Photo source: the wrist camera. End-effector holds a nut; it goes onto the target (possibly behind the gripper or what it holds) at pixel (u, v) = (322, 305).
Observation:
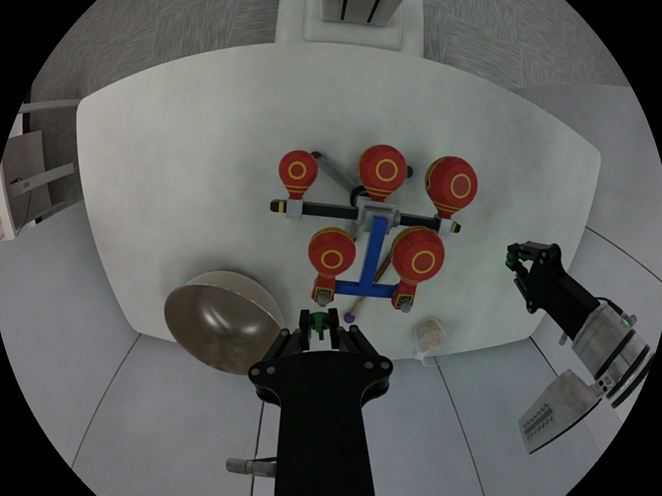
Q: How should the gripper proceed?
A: Swing the nut's rear end 26.0 deg toward the viewer, pivoting on its leading end. Move the nut 2.8 mm to the right. Then guide it straight on.
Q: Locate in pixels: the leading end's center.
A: (319, 315)
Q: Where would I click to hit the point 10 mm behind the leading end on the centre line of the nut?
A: (319, 326)
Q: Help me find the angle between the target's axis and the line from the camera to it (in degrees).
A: 40.7 deg
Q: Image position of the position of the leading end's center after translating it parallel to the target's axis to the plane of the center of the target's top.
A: (319, 305)
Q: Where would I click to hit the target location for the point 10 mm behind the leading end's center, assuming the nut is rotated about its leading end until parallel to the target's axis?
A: (319, 323)
